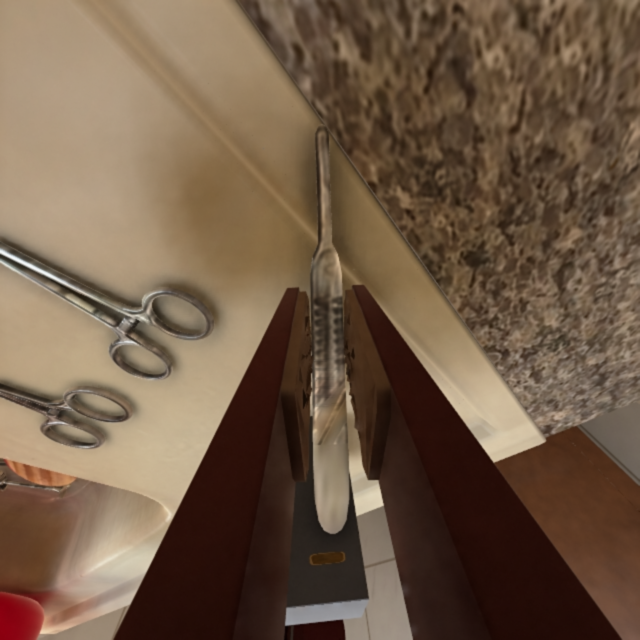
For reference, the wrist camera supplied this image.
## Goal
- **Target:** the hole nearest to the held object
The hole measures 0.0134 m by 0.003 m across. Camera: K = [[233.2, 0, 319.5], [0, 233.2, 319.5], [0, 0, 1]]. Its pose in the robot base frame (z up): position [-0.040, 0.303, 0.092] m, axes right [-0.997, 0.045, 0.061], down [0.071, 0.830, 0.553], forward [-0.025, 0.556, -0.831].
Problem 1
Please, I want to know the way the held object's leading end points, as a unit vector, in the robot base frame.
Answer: [0.03, 0.93, 0.35]
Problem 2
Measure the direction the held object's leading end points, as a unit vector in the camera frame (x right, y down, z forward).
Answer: [0.03, 0.97, 0.22]
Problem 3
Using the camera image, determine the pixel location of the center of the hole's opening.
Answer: [327, 558]
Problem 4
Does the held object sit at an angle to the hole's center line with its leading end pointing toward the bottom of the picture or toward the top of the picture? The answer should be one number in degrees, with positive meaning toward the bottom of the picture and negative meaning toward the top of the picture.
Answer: 21
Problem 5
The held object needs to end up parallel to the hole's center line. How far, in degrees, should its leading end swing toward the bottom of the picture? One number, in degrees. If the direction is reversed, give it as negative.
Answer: -21
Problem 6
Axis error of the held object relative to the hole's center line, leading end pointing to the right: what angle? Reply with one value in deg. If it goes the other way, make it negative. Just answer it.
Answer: -1
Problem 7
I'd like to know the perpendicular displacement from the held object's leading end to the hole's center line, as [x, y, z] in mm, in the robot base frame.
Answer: [2.9, 0.0, 3.3]
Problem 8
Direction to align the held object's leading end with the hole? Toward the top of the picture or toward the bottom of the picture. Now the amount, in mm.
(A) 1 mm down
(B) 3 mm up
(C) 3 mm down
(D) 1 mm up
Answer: C
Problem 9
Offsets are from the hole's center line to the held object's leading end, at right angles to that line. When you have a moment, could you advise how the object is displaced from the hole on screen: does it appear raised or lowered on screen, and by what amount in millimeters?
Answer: Raised, 3 mm
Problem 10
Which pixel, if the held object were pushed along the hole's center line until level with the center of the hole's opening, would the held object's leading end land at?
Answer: [333, 546]
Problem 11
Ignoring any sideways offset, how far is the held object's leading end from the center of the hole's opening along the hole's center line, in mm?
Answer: Can't tell exactly when looking along the axis: roughly 6 to 21 mm. A side view would help.
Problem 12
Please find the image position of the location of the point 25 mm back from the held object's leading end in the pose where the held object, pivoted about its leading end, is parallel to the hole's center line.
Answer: [331, 506]
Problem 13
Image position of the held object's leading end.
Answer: [332, 532]
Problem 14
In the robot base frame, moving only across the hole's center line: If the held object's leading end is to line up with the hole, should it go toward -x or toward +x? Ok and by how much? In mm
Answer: 3 mm +x
